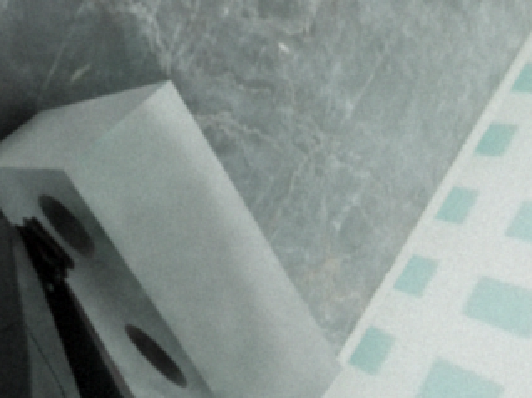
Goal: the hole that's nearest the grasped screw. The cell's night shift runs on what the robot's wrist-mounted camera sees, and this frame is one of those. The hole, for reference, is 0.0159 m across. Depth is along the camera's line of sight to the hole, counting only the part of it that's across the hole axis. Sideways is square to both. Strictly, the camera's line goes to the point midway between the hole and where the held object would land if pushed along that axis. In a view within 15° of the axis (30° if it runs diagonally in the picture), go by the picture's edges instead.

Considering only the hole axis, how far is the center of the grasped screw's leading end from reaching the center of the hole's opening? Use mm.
2.8 mm
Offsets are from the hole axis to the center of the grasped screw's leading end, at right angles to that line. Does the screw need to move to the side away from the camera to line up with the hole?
No
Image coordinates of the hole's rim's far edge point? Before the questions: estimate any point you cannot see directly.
(58, 233)
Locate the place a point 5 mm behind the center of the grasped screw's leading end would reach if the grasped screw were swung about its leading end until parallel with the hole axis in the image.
(36, 255)
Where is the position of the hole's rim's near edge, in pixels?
(75, 217)
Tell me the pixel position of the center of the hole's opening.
(66, 226)
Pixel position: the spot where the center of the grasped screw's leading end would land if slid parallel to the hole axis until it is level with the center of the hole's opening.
(65, 230)
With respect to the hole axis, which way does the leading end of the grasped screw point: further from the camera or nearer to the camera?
nearer
